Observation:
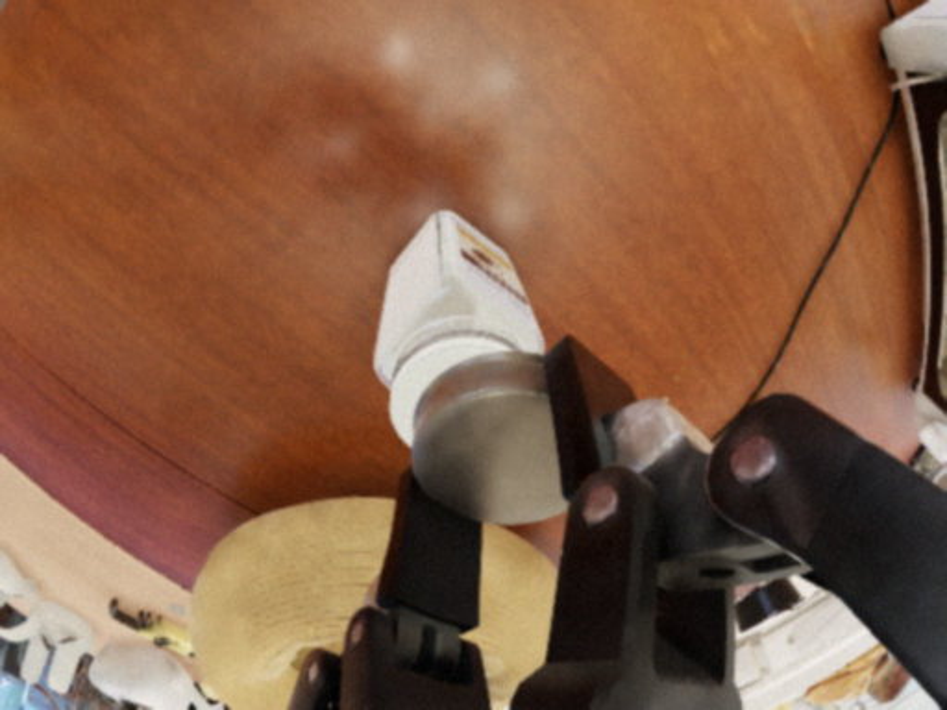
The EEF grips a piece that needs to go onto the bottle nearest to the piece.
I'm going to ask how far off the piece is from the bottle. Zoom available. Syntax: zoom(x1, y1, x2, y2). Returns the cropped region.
zoom(270, 250, 630, 610)
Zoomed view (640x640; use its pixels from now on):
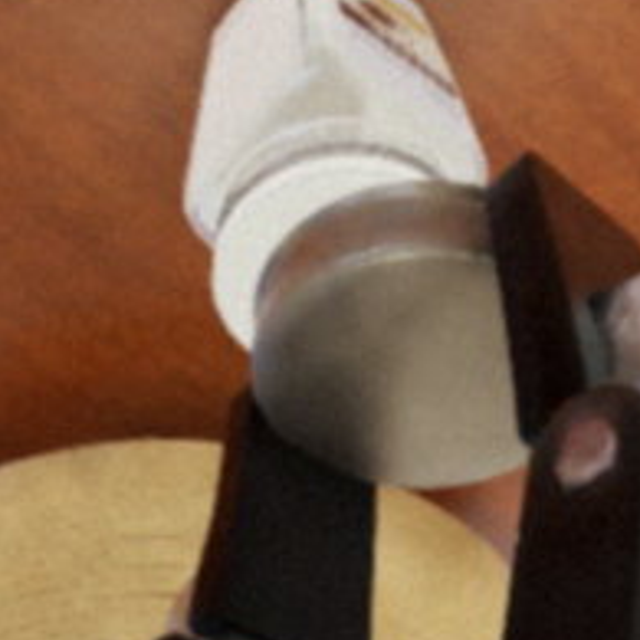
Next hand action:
Tilt the piece's rear end 7 degrees right, pivoting on its leading end. Move the piece 10 mm left and 4 mm away from the camera. Then guide it straight on.
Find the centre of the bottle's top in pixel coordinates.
(347, 288)
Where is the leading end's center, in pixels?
(424, 321)
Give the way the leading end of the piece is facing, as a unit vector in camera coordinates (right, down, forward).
[0.03, -0.55, 0.84]
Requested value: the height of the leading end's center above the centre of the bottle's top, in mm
14 mm
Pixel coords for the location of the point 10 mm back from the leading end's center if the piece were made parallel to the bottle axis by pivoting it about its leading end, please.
(436, 375)
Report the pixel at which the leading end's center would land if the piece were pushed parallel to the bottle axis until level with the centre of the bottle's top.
(410, 255)
